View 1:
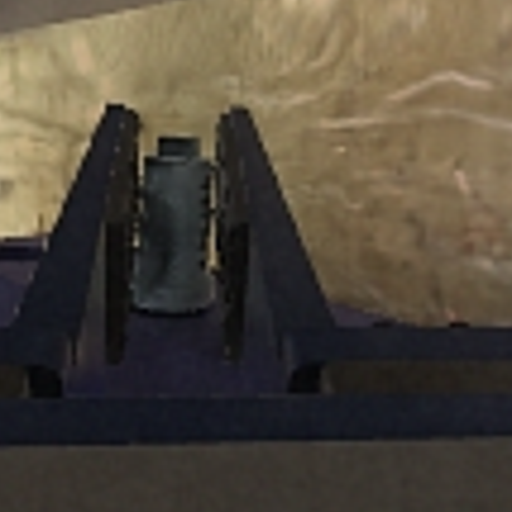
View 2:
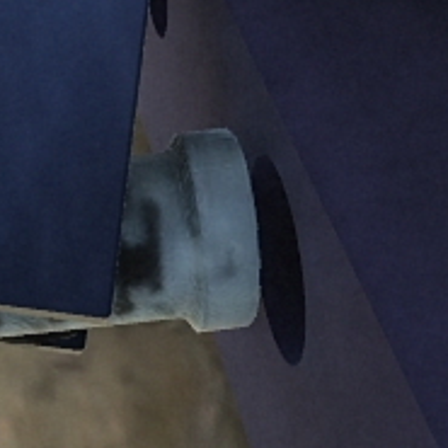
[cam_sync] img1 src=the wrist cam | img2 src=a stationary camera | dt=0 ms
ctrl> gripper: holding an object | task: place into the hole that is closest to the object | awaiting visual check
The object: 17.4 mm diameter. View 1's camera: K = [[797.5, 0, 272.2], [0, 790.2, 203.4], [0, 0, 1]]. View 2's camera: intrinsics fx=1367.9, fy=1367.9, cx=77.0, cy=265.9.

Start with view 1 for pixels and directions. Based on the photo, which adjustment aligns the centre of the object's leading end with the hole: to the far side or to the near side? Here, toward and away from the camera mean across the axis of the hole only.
Far side
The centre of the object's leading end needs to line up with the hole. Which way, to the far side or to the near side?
Far side
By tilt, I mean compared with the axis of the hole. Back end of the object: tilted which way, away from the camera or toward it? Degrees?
Toward the camera, 2°
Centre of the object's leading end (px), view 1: [170, 298]
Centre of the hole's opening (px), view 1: [169, 306]
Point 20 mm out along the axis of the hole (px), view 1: [174, 213]
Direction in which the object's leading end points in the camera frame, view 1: [-0.08, 0.98, 0.18]
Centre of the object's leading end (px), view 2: [239, 226]
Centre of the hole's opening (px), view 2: [276, 259]
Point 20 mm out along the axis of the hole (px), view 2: [50, 294]
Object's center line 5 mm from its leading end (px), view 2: [182, 233]
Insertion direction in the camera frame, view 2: [0.99, -0.15, 0.07]
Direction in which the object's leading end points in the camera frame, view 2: [0.99, -0.12, 0.06]
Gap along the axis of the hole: 2.7 mm
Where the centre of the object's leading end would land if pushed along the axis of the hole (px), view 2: [269, 222]
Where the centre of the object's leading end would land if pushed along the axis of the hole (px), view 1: [169, 311]
